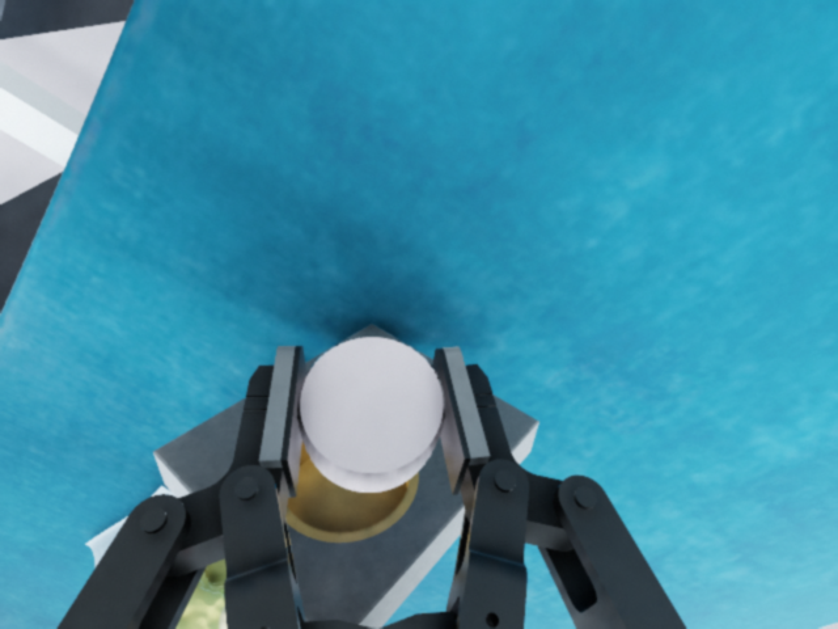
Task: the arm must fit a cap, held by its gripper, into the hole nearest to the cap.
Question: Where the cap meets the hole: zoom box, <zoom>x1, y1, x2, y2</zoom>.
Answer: <zoom>180, 199, 610, 629</zoom>
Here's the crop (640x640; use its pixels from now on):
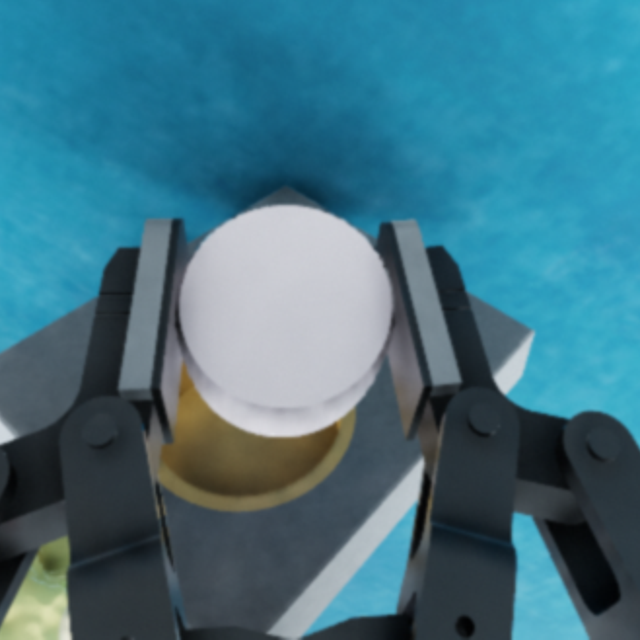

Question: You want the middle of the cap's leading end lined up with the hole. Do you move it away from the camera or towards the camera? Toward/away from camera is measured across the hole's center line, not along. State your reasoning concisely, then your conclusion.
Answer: Leading end at [284, 334], hole at [247, 408]
Gap along the axis ≈ 38.9 mm
Pushed straight in, it lands at [283, 447]
Its miss has a component of 40.8 px towards the camera
Scale that way ≈ 3.49 px/mm
Offset = 40.8 / 3.49 = 11.7 mm
Final answer: away

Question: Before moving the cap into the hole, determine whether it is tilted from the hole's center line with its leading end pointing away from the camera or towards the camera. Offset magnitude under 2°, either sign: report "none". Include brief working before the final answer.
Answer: If it were straight, the cap would be seen about 43° from end-on
It's seen about 18° from end-on
Its tail end leans 43 - 18 = 25° towards the camera, so its leading end points away from the camera
Final answer: away
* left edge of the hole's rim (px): [151, 413]
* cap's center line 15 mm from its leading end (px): [286, 310]
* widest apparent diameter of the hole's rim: 192 px
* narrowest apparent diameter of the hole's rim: 158 px
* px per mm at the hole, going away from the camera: 3.3
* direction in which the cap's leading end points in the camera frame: [-0.11, 0.51, 0.86]
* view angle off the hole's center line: 37°
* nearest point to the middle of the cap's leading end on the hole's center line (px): [244, 296]
